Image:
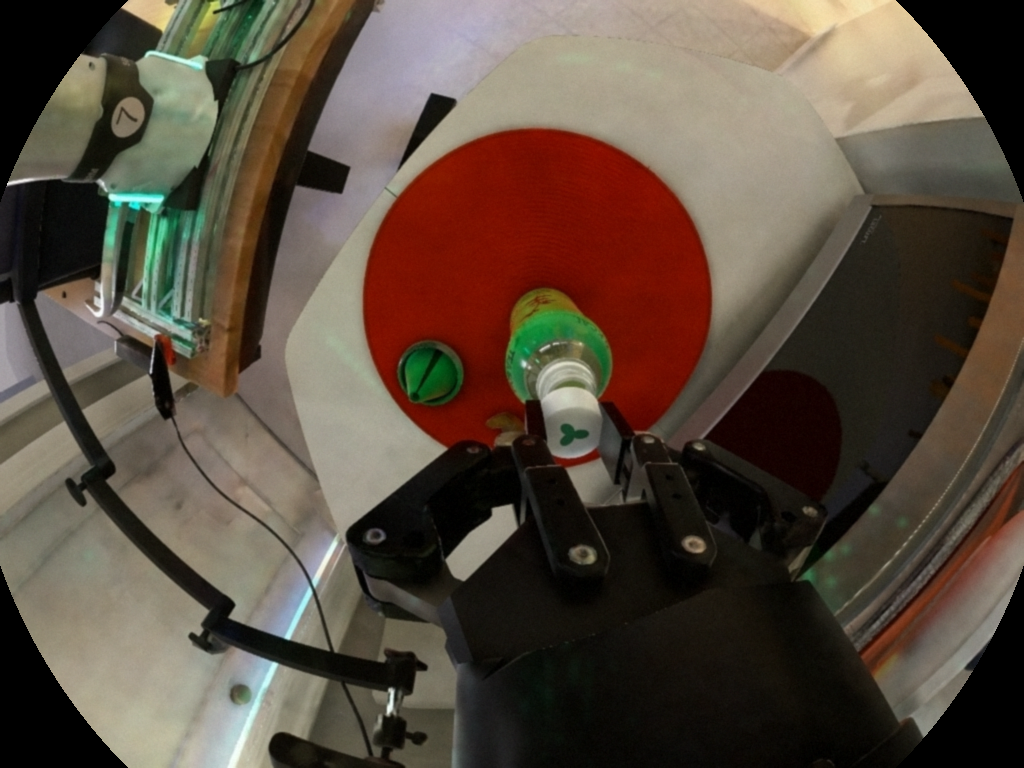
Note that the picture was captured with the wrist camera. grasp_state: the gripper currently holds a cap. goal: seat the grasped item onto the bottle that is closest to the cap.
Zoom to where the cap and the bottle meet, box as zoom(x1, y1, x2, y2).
zoom(520, 340, 620, 440)
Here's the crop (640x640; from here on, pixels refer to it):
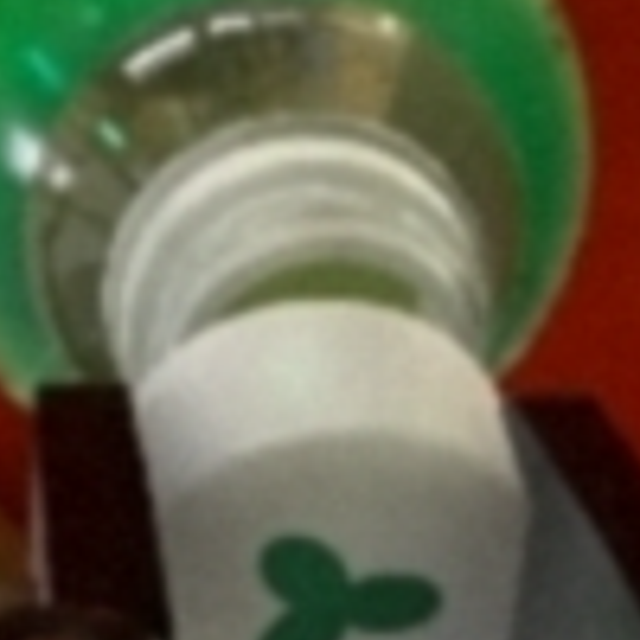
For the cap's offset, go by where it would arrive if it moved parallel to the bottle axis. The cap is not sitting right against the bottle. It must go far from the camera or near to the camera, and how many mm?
Near to the camera, by 2 mm.
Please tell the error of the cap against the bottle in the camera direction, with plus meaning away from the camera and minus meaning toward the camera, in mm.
+2 mm
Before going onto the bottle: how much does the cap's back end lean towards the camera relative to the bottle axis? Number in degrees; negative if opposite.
-10.6
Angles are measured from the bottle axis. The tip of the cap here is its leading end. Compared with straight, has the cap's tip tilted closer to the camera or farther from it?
Closer to the camera.
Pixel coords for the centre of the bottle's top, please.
(326, 389)
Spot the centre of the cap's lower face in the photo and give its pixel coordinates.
(305, 466)
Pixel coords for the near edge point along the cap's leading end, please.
(253, 303)
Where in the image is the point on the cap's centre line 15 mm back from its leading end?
(332, 593)
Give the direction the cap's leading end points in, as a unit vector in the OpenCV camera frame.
[-0.01, -0.53, 0.85]
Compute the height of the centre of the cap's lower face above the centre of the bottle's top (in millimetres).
8 mm
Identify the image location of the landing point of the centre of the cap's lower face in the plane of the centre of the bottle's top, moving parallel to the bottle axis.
(293, 423)
